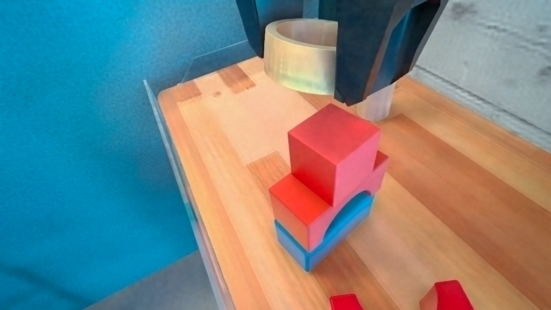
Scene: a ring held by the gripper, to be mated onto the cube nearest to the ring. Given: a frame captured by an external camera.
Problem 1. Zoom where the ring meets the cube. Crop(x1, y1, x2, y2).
crop(230, 20, 450, 240)
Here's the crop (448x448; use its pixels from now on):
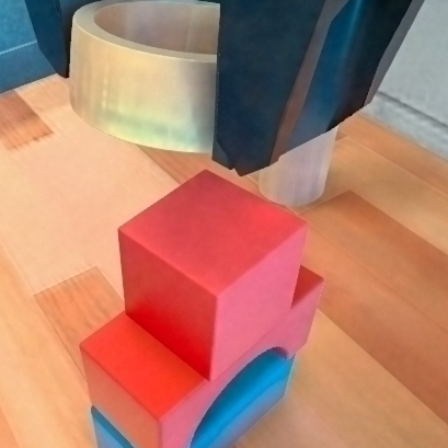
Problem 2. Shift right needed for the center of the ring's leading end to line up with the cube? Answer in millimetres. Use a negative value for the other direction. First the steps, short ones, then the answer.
Leading end at (174, 105), cube at (211, 223)
Gap along the axis ≈ 24.8 mm
Pushed straight on, it lands at (176, 204)
Its miss has a component of 34.8 px left
Scale that way ≈ 4.61 px/mm
Offset = 34.8 / 4.61 = 7.5 mm
Final answer: 7.5
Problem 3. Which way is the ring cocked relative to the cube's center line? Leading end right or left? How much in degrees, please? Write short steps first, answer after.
Leading end at (174, 105)
10 mm back along its center line: (183, 52)
If it were straight, that would be at (173, 55)
The difference has a component of 9.4 px right
At about 5.59 px/mm, that's 9.4 / 5.59 = 1.7 mm
Its top leans asin(1.7 / 10) = 10° that way, so its leading end points left
Final answer: left, 10°
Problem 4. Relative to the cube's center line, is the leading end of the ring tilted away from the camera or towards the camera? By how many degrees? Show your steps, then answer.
If it were straight, the ring would be seen about 60° from end-on
It's seen about 69° from end-on
Its top leans 69 - 60 = 9° away from the camera, so its leading end points towards the camera
Final answer: towards, 9°
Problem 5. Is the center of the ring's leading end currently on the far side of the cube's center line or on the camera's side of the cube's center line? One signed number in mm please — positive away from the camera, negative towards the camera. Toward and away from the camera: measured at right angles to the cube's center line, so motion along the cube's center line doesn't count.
6.5
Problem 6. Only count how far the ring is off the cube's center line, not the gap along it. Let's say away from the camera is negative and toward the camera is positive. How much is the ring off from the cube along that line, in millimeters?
-6.5 mm
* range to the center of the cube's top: 12.3 cm
